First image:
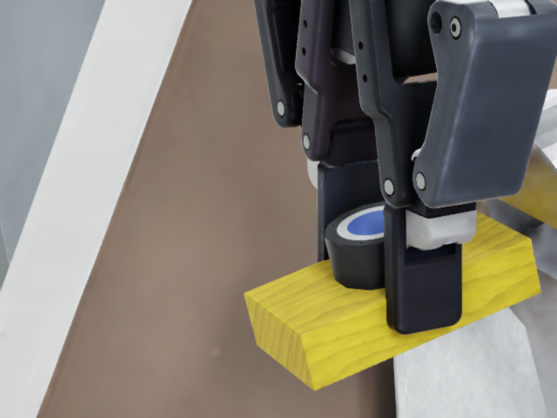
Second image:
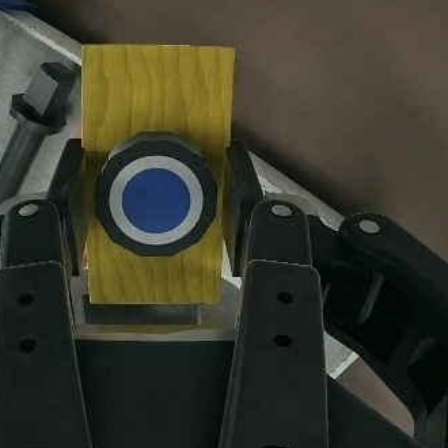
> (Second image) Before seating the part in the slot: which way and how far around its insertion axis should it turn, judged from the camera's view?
clockwise 3°
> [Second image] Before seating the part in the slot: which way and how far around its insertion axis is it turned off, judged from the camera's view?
counterclockwise 3°
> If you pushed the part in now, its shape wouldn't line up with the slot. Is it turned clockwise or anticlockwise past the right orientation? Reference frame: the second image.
It's turned anticlockwise past it.
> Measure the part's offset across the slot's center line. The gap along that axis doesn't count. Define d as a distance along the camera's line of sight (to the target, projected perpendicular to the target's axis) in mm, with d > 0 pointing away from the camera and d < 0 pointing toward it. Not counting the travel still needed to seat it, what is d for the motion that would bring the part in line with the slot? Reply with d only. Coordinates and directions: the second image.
-1.7
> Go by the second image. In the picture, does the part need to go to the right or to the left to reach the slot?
It needs to go to the left.
